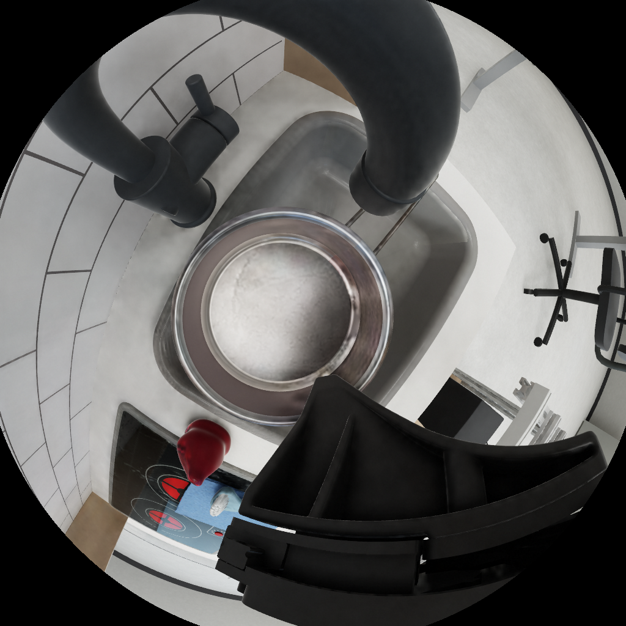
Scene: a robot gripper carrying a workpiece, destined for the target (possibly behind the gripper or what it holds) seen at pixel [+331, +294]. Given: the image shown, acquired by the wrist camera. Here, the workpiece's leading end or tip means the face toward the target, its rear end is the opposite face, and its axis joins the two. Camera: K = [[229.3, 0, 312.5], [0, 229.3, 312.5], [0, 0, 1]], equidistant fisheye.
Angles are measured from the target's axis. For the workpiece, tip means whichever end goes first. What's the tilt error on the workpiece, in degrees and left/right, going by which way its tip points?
4.2° left
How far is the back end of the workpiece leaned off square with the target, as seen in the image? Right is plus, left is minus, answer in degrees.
4.2°
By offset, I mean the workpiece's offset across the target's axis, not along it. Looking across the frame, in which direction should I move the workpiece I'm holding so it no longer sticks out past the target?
To the right.
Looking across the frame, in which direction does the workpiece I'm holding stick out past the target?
To the left.
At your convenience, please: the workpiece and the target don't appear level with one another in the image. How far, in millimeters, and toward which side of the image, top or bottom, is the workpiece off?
Toward the bottom, 8.9 mm
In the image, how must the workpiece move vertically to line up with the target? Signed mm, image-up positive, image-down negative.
+8.9 mm
